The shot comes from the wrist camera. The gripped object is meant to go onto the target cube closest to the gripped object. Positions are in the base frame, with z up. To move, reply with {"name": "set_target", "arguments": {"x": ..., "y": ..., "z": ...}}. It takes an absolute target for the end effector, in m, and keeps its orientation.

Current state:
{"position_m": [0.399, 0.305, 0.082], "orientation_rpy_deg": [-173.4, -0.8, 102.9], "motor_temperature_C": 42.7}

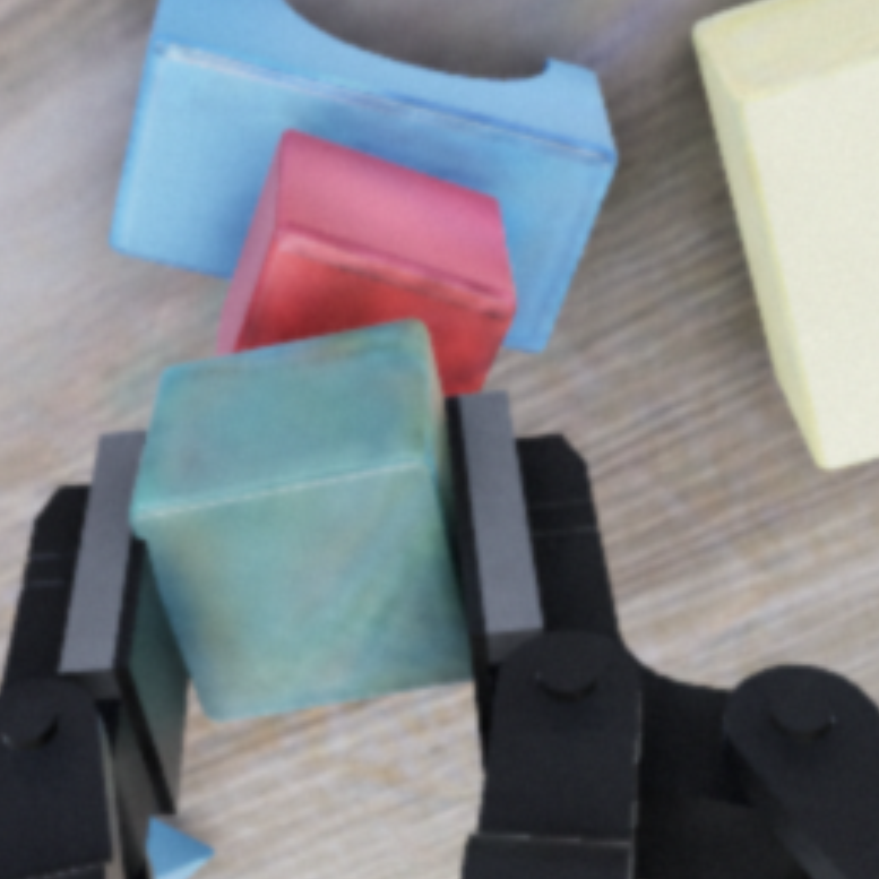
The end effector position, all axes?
[0.399, 0.305, 0.082]
